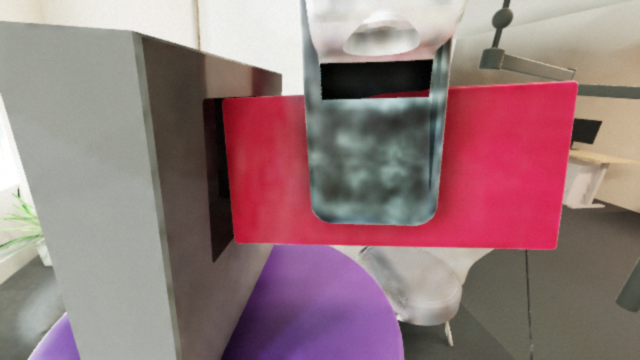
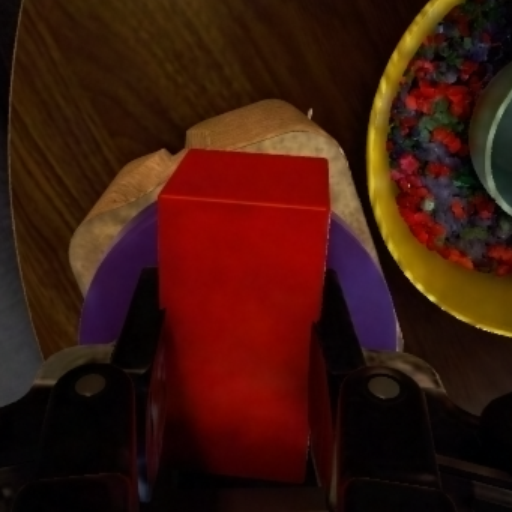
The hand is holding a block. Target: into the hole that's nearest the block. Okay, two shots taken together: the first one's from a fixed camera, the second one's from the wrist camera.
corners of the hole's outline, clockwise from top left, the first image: (202, 98), (262, 95), (261, 201), (212, 264)
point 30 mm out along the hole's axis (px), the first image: (367, 179)
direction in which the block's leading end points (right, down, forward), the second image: [-0.04, 0.93, 0.37]
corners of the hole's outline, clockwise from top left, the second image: (179, 400), (311, 399), (334, 486), (169, 489)

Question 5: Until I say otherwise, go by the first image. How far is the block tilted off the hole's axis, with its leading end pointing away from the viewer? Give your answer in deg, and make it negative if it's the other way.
3.6
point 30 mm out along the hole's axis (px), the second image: (250, 313)

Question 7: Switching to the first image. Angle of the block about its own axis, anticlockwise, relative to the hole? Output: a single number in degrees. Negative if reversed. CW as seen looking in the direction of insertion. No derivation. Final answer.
-8.3
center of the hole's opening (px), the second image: (248, 439)

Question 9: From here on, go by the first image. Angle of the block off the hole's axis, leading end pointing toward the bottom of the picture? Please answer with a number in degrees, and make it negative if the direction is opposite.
6.6
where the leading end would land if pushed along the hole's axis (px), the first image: (244, 164)
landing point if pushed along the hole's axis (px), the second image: (240, 439)
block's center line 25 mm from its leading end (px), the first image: (357, 164)
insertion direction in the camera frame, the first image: [-0.99, -0.11, 0.06]
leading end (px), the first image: (254, 165)
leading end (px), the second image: (240, 429)

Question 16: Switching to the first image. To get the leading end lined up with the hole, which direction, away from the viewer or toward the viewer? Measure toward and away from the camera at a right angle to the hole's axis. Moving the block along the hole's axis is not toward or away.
toward
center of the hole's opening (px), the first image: (241, 166)

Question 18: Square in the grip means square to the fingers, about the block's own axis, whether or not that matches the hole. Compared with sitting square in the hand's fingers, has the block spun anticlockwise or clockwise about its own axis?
clockwise
